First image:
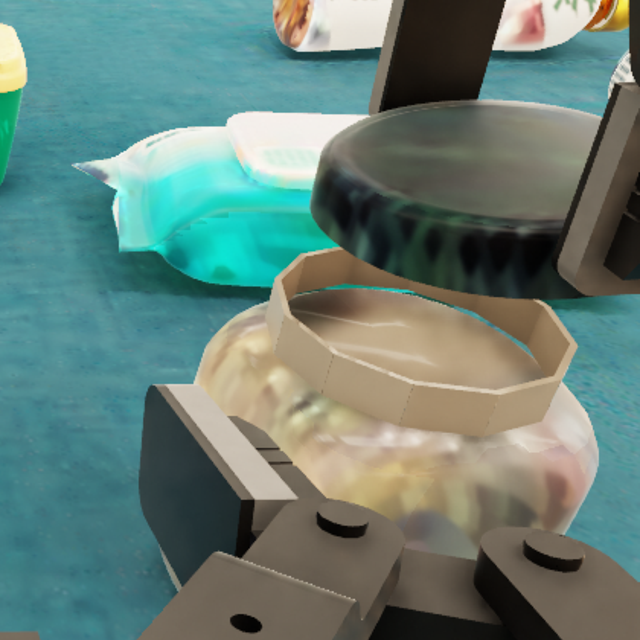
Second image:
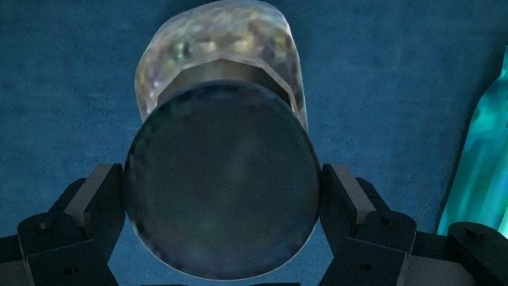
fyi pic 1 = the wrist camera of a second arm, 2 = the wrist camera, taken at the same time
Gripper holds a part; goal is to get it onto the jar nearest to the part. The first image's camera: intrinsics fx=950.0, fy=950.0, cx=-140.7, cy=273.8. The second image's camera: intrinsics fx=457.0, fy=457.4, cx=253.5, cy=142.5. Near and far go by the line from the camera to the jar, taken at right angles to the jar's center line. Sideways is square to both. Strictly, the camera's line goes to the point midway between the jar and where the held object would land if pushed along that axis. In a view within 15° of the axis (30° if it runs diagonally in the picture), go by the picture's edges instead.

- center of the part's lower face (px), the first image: [480, 216]
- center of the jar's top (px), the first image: [418, 310]
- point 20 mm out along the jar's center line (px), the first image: [444, 233]
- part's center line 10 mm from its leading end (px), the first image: [491, 174]
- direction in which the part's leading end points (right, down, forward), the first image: [0.10, 0.85, 0.52]
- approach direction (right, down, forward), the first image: [0.01, 0.85, 0.52]
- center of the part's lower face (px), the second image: [225, 175]
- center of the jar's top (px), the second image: [224, 133]
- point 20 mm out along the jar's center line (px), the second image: [224, 153]
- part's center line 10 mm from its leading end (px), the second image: [225, 186]
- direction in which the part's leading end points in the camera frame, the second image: [-0.06, -0.29, 0.95]
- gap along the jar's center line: 23.9 mm
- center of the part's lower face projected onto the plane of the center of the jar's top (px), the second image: [225, 149]
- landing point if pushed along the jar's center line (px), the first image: [446, 308]

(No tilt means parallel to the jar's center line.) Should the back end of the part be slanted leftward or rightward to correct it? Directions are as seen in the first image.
It should be slanted rightward.

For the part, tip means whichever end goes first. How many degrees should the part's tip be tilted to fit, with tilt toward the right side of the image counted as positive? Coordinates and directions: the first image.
-3.9°

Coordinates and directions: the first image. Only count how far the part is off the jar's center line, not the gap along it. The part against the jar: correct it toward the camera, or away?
toward the camera

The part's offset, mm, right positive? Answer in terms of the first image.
5.2 mm

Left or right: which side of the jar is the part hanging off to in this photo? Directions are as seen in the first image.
right

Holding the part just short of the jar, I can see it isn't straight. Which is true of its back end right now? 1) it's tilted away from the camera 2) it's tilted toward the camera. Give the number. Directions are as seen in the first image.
2

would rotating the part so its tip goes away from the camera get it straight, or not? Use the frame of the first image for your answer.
no
